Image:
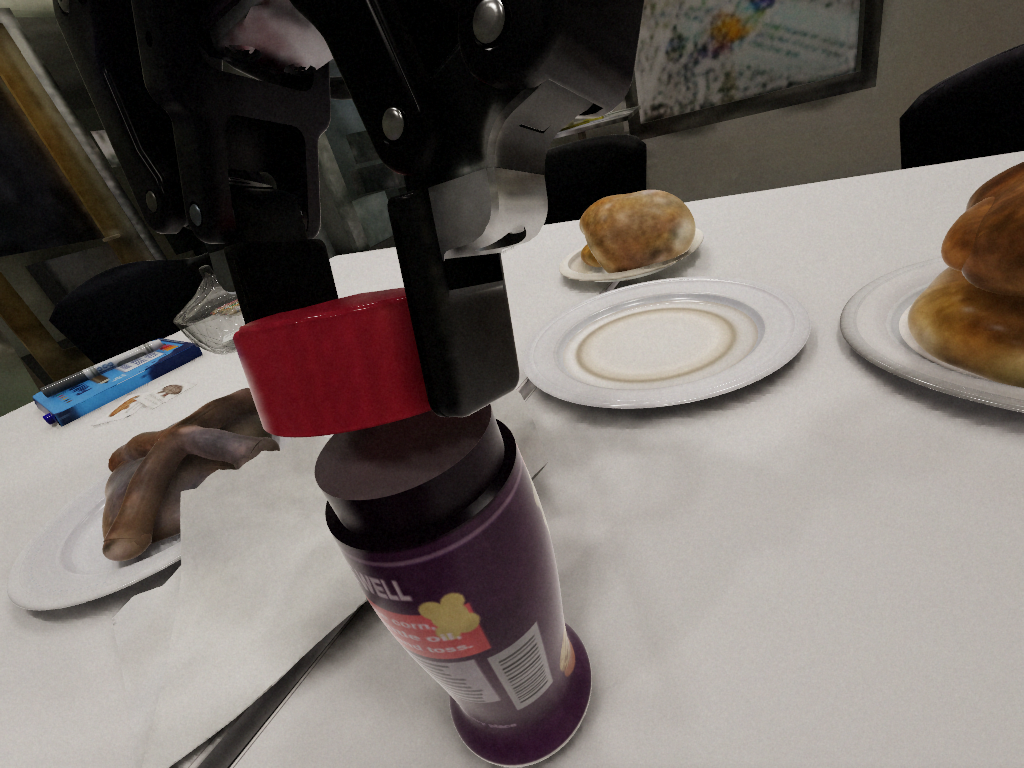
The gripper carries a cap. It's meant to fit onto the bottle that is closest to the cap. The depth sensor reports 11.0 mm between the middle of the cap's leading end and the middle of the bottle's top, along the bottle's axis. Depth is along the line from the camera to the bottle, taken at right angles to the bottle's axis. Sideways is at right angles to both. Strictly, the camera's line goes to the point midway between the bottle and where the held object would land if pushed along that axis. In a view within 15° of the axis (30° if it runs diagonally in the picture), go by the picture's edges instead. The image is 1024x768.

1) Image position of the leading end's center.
[385, 392]
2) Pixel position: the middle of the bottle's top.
[403, 433]
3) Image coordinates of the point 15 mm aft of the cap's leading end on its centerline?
[368, 325]
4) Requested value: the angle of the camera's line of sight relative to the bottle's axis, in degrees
61
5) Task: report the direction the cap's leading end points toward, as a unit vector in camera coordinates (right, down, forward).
[0.18, 0.95, 0.25]
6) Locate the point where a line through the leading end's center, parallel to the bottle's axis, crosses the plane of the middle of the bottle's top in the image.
[404, 432]
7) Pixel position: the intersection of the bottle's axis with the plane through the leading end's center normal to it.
[385, 393]
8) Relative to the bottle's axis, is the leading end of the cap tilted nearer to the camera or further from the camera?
nearer
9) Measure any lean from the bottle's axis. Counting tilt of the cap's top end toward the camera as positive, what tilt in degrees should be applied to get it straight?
12°
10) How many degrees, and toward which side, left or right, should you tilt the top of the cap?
10 degrees, left
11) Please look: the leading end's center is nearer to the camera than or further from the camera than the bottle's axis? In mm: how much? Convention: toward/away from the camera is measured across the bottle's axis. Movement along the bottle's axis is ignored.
0.2 mm further
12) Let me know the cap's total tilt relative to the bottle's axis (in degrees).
15
